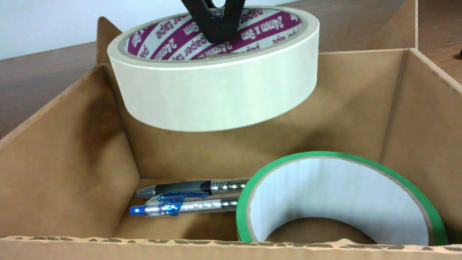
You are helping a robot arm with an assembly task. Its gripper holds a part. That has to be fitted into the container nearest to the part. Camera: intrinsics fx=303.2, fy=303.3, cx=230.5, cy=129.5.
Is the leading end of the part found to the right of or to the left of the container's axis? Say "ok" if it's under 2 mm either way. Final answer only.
left

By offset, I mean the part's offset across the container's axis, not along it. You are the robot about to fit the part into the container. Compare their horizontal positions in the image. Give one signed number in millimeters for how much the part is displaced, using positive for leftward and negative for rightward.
+5 mm

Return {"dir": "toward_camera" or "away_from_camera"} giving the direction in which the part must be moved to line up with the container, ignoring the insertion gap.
{"dir": "toward_camera"}

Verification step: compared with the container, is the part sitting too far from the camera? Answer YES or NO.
YES

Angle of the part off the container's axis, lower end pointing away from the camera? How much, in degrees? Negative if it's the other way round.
-1

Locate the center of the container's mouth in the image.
(235, 113)

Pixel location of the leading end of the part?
(219, 80)

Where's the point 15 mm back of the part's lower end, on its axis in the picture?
(215, 50)

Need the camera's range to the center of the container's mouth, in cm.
12.8 cm

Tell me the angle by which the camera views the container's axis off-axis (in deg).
60°

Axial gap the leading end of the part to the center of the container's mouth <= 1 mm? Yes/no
no

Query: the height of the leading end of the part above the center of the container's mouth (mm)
5 mm

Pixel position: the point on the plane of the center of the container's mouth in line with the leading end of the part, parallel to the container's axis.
(220, 89)

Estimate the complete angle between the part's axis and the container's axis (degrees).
1°
